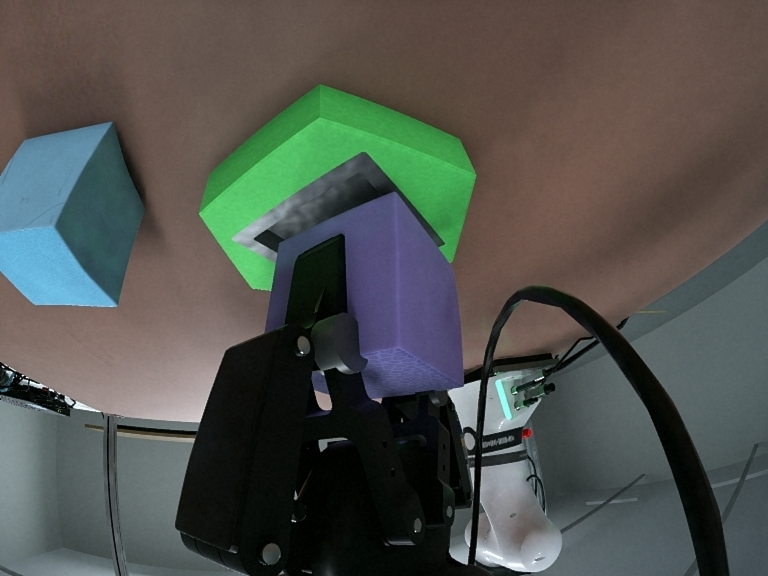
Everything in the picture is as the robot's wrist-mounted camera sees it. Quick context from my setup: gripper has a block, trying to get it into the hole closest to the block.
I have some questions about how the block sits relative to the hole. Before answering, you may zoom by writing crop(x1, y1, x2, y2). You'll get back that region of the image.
crop(210, 40, 540, 370)
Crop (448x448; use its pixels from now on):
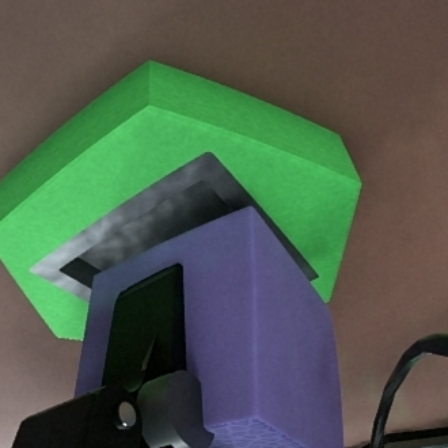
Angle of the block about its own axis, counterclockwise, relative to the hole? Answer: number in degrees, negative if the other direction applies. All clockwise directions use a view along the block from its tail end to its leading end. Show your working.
Across its leading end, its midline runs from [149, 316] to [298, 264]
Matched to the hole, that would run from [150, 316] to [297, 263]
So it's rolled about 1° clockwise
Final answer: -1
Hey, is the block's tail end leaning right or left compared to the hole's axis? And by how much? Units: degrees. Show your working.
Leading end at [217, 292]
50 mm back along its center line: [214, 433]
If it were straight, that would be at [237, 433]
The difference has a component of 23.1 px left
At about 3.41 px/mm, that's 23.1 / 3.41 = 6.8 mm
Its tail end leans asin(6.8 / 50) = 8° that way, so its leading end points right
Final answer: 8° left
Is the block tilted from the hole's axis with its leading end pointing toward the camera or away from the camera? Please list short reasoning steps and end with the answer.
If it were straight, the block would be seen about 56° from end-on
It's seen about 55° from end-on
Its tail end leans 56 - 55 = 1° toward the camera, so its leading end points away from the camera
Final answer: Away
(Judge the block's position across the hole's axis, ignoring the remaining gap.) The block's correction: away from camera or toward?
Away from the camera.
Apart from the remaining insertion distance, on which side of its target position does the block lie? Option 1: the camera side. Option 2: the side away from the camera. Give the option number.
1
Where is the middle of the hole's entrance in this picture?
[181, 271]
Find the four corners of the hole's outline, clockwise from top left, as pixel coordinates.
[57, 269], [202, 178], [295, 275], [168, 332]
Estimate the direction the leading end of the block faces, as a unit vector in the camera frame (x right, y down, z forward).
[0.00, -0.87, 0.50]
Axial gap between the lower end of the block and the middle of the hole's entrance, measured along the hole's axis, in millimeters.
13.3 mm
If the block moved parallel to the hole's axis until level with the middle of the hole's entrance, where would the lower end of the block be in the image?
[213, 261]
